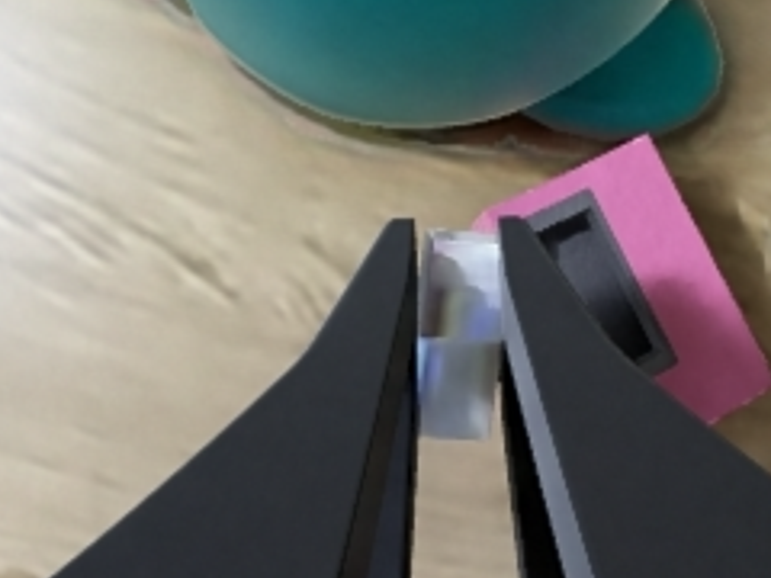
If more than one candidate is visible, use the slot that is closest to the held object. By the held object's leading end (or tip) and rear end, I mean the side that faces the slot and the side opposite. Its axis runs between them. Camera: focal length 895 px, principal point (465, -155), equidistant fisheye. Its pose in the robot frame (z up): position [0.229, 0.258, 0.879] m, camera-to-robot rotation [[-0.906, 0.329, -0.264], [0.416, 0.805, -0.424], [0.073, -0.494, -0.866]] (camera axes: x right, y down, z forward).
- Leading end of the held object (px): (452, 327)
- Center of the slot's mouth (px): (597, 294)
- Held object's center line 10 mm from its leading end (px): (465, 353)
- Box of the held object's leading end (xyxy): [401, 227, 504, 420]
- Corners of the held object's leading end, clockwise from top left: (424, 227), (504, 234), (479, 420), (401, 416)
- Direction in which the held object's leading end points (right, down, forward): [-0.16, 0.22, 0.96]
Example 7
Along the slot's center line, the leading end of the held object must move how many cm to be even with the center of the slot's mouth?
Unclear from nearly end-on: about 1.50 to 3.00 cm. A side view would help.
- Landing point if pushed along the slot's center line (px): (442, 324)
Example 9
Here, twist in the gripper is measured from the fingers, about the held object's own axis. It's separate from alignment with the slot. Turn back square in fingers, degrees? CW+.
-8°
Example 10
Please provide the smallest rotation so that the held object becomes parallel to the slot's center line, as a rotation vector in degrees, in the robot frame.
[18, -2, 0]
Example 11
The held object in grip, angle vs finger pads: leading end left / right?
Left
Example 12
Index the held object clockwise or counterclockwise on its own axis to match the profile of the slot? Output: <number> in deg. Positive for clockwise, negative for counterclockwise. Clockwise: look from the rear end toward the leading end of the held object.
-30
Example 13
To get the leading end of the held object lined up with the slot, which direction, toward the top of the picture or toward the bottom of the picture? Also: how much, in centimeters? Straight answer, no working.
0.43 cm up
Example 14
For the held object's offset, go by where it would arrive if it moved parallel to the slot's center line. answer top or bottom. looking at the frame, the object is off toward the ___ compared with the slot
bottom
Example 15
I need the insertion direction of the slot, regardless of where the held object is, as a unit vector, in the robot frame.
[0.00, 0.00, -1.00]
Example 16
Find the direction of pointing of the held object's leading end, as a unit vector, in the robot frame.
[-0.03, -0.30, -0.95]
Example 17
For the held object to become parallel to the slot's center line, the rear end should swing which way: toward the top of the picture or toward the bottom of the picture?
Up
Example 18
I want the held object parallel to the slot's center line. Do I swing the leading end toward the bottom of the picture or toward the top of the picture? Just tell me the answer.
Down
